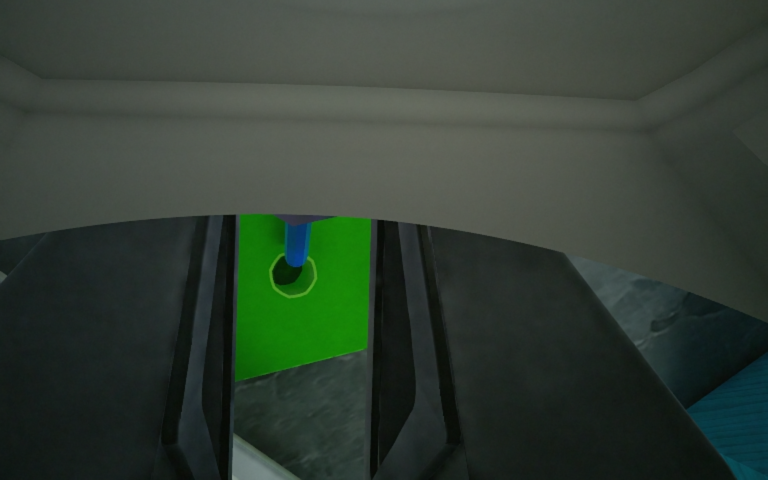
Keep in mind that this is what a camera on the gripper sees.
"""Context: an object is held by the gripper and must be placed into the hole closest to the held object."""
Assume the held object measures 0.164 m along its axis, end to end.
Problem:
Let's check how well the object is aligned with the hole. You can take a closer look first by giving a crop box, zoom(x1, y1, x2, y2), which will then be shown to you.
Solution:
zoom(230, 200, 370, 340)
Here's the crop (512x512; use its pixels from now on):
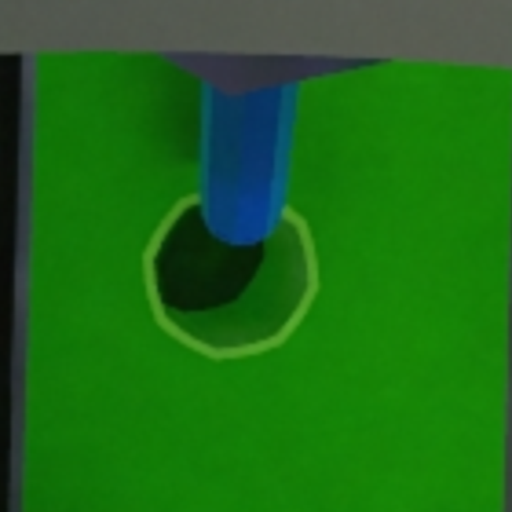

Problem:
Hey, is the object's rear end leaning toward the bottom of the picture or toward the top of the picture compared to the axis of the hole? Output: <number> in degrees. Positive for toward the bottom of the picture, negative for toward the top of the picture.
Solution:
-22

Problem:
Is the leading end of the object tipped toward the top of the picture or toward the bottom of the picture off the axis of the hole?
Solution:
down

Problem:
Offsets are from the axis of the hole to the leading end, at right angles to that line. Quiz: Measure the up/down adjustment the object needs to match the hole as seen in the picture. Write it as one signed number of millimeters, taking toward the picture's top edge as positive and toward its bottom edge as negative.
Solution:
-3.8 mm

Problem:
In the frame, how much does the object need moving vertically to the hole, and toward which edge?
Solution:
3.8 mm, toward the bottom edge

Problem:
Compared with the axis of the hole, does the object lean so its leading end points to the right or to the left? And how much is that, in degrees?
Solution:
right, 5 deg

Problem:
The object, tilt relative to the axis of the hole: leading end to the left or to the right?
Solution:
right
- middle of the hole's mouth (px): (231, 271)
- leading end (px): (240, 216)
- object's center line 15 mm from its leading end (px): (246, 136)
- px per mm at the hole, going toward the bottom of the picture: 15.7
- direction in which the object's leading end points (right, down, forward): [-0.13, 0.33, 0.94]
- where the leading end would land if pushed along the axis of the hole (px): (232, 211)
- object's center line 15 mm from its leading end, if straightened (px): (273, 236)
